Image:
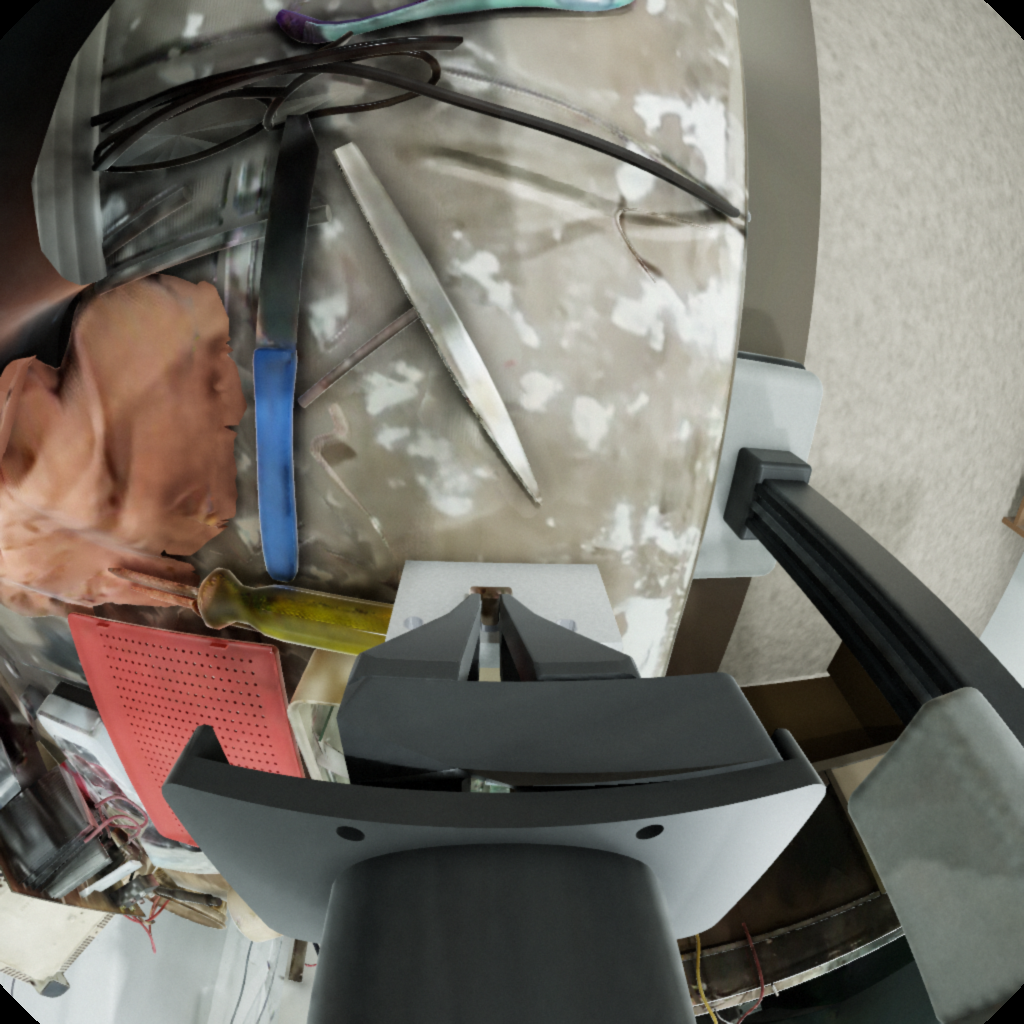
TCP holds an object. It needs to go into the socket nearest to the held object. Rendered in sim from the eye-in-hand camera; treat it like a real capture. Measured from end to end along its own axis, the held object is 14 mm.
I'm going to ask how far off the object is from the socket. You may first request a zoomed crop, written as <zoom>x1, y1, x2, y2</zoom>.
<zoom>460, 540, 580, 660</zoom>
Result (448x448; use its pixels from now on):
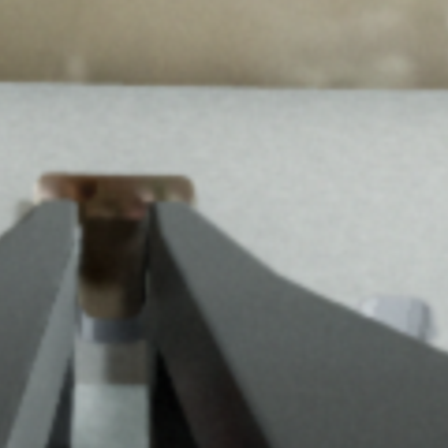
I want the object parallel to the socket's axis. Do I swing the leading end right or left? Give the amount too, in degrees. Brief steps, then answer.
Leading end at (111, 301)
10 mm back along its center line: (114, 225)
If it were straight, that would be at (114, 214)
The difference has a component of 0.4 px right
At about 11.47 px/mm, that's 0.4 / 11.47 = 0.0 mm
Its back end leans asin(0.0 / 10) = 0° that way
So: 0°
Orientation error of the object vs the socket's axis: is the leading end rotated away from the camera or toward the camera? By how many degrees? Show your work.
If it were straight, the object would be seen about 50° from end-on
It's seen about 42° from end-on
Its back end leans 50 - 42 = 8° toward the camera, so its leading end points away from the camera
So: Away, 8°
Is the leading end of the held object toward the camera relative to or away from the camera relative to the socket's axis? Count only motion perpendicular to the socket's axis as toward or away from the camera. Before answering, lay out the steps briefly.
Leading end at (111, 301), socket at (112, 318)
Gap along the axis ≈ 6.4 mm
Pushed straight in, it lands at (110, 353)
Its miss has a component of 34.5 px toward the camera
Scale that way ≈ 6.96 px/mm
Offset = 34.5 / 6.96 = 5.0 mm
So: Toward
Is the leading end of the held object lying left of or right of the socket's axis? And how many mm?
Left, 0.2 mm
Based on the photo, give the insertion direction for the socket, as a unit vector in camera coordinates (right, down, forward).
[-0.05, 0.89, 0.46]
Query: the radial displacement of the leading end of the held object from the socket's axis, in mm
5.0 mm
